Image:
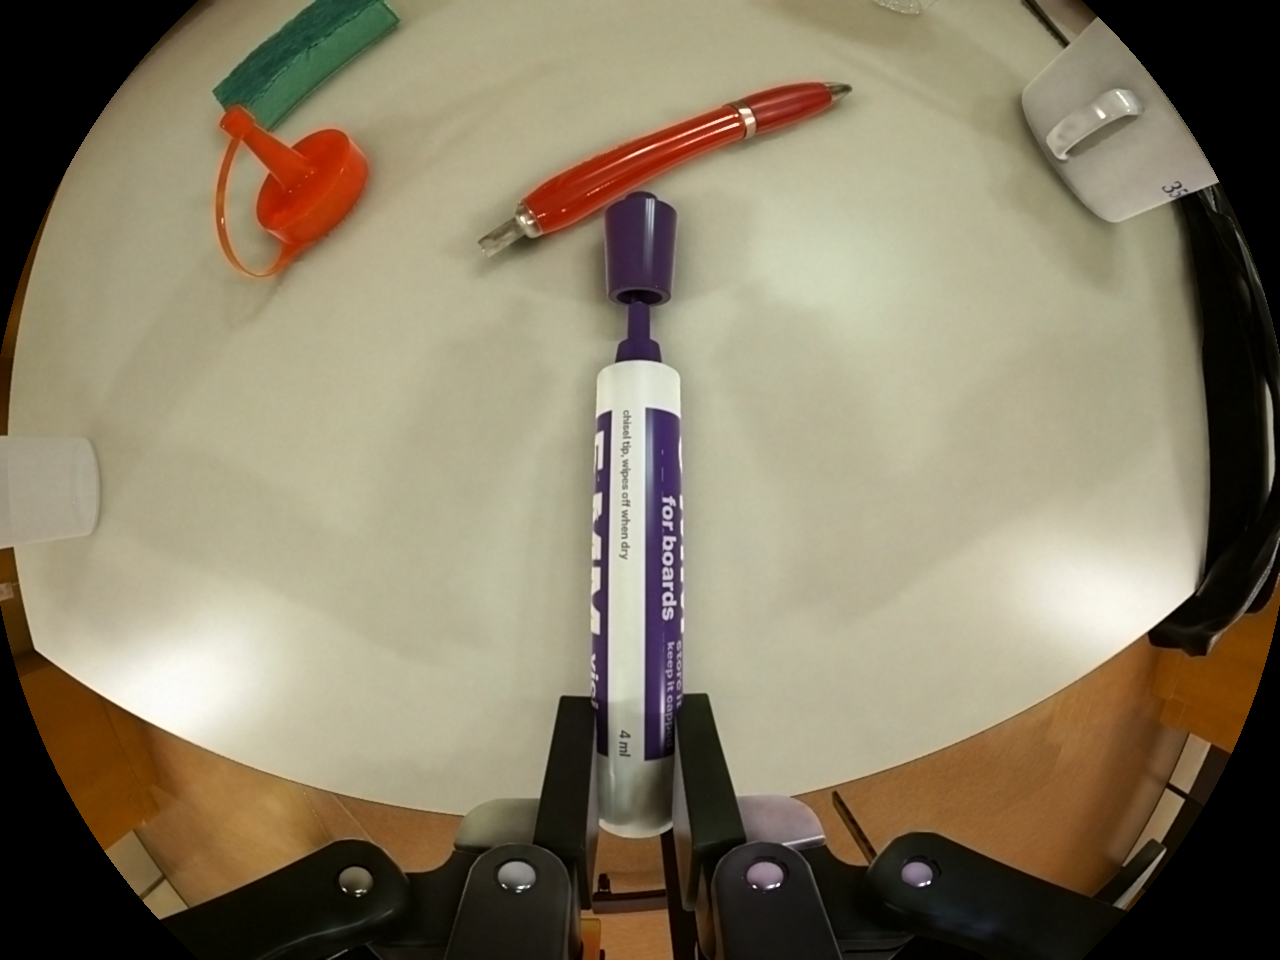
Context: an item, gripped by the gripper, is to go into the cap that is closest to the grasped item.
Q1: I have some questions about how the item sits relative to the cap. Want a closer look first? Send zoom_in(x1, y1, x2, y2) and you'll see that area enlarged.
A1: zoom_in(480, 190, 720, 430)
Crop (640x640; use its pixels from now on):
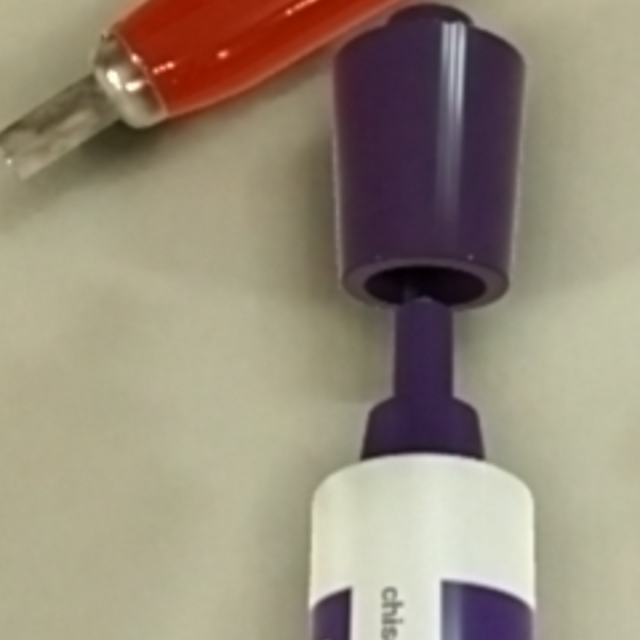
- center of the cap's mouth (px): (425, 287)
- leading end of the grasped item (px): (424, 296)
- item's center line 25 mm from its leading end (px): (422, 570)
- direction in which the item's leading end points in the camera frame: [0.00, -0.98, 0.19]
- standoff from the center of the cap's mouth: 3.8 mm
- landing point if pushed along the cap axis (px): (424, 255)

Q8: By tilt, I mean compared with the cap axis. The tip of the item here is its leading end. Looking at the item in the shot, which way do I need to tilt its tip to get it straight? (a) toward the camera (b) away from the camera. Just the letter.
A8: a

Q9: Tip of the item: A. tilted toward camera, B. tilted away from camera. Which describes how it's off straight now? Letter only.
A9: B

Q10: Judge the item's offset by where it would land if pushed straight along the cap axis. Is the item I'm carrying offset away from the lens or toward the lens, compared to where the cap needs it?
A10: It's offset toward the lens.

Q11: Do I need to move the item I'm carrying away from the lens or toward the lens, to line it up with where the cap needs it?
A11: I need to move it away from the lens.
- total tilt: 14°
